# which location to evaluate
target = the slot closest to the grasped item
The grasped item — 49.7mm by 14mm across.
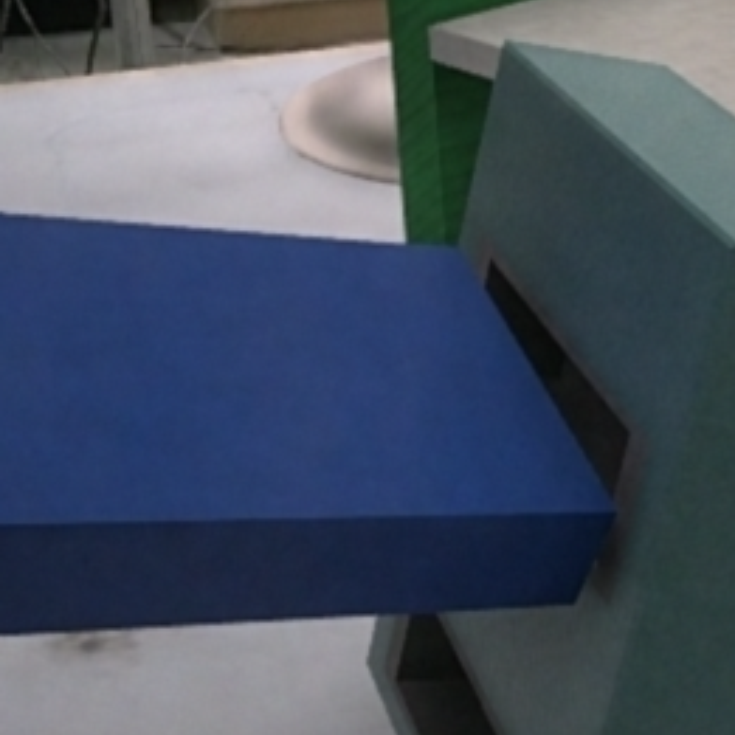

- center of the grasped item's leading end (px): (514, 414)
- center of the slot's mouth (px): (538, 399)
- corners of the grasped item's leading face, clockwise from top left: (460, 246), (620, 511), (575, 607), (426, 334)
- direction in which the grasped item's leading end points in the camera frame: [0.81, 0.07, 0.58]
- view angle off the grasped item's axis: 60.9°
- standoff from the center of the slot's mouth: 5 mm
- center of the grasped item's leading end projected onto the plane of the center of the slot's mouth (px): (556, 417)
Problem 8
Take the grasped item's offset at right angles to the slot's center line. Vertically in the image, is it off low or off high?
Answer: Low
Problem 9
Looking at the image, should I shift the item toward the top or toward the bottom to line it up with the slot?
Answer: Shift it toward the top of the image.
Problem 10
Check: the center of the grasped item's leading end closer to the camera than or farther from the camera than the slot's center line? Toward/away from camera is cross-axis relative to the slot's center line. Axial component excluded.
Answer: closer
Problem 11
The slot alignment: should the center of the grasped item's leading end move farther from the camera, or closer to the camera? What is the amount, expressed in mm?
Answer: 6 mm farther
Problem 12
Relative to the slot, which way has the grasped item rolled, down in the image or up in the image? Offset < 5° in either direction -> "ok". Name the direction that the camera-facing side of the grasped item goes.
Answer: down
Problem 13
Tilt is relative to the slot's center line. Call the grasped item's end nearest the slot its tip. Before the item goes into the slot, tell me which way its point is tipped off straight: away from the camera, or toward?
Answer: Away
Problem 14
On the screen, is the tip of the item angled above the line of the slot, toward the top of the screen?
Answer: Yes
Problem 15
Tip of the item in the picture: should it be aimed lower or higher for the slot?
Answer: lower
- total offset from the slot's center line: 6 mm
